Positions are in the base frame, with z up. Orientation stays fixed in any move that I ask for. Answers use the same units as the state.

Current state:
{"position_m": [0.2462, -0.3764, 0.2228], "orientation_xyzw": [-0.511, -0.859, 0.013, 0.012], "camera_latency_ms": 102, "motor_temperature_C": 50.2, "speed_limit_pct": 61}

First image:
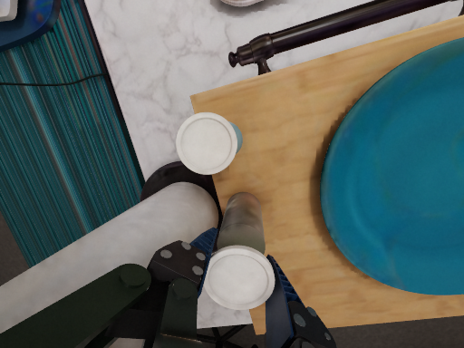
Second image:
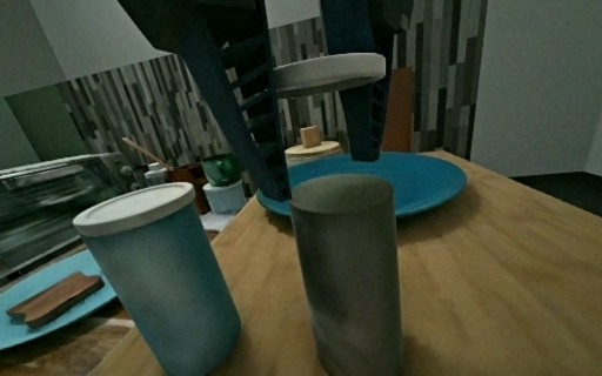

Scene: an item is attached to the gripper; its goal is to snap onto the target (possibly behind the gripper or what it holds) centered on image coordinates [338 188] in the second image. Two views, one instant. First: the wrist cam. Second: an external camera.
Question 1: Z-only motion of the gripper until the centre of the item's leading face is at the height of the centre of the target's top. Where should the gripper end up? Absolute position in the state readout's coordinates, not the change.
[0.2462, -0.3764, 0.1878]

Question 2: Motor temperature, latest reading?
50.2 C
